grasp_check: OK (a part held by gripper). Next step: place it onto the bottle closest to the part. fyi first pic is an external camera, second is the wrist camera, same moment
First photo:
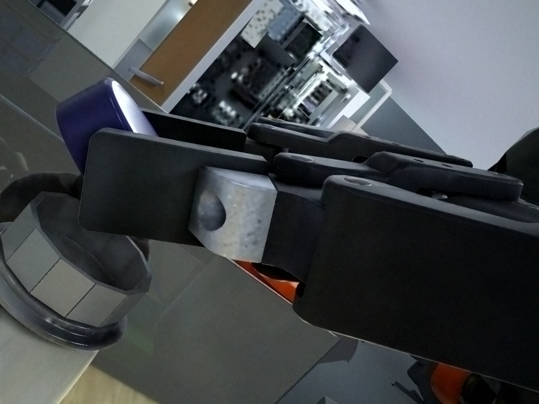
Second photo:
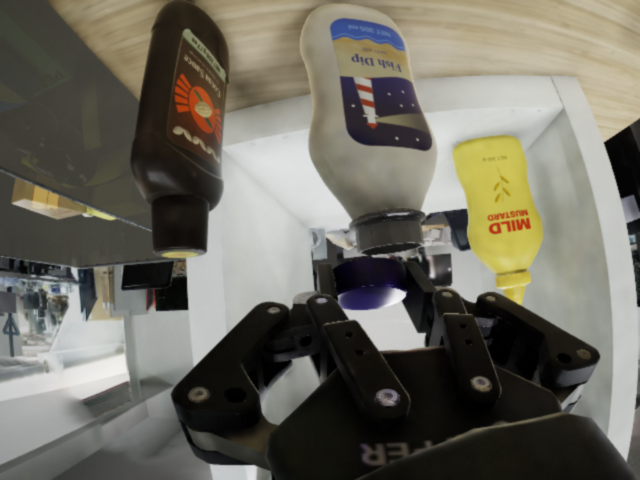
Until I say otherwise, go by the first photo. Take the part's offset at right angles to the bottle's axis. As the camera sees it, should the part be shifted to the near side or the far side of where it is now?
the near side
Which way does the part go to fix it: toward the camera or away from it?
Toward the camera, 12 mm.
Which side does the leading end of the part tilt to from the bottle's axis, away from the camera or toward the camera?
Toward
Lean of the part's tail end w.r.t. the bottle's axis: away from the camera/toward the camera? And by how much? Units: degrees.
5.5° away
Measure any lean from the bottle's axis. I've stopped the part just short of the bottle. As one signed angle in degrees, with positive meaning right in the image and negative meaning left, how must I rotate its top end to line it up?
-17.8°
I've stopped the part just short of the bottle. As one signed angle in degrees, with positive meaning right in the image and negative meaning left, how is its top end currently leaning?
17.8°
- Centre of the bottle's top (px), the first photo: (95, 241)
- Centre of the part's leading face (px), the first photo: (105, 173)
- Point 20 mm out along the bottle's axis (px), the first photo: (149, 180)
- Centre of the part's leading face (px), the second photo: (367, 273)
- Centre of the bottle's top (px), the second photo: (391, 249)
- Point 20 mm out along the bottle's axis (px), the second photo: (395, 288)
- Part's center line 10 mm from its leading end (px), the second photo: (368, 291)
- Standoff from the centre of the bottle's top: 11 mm
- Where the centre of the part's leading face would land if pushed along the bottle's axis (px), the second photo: (364, 254)
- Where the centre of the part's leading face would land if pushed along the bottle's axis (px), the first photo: (79, 203)
